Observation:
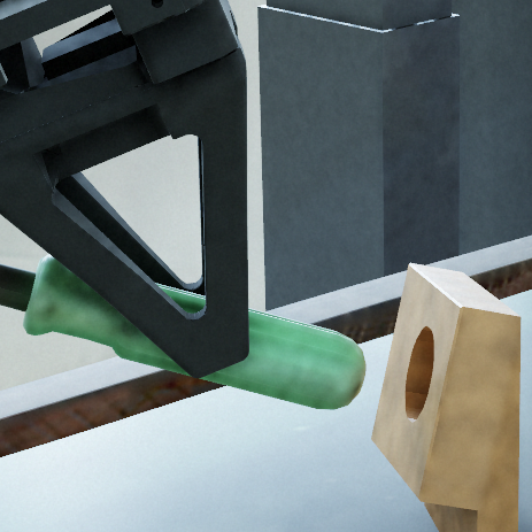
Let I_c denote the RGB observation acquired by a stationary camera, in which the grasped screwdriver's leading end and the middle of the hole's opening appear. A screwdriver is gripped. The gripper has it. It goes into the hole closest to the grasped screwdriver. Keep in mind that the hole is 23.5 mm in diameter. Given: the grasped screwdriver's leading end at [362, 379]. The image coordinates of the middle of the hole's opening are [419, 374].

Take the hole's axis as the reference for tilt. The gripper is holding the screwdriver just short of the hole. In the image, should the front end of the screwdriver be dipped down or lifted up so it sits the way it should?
up
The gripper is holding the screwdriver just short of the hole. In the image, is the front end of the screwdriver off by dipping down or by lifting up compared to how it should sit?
down
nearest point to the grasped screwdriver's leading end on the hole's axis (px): [365, 365]
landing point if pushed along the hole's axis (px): [416, 388]
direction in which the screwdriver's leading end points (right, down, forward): [0.95, 0.25, 0.19]
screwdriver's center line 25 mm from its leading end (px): [264, 353]
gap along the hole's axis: 14 mm
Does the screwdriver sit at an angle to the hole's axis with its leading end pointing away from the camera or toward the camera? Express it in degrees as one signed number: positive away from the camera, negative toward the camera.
-2
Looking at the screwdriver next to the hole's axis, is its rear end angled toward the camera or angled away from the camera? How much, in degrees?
2 degrees away
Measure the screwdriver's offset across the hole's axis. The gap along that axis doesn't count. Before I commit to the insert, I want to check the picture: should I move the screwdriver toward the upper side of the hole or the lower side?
Move it toward the upper side in the picture.
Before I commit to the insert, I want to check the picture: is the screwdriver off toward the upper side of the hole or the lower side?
It's off toward the lower side in the picture.
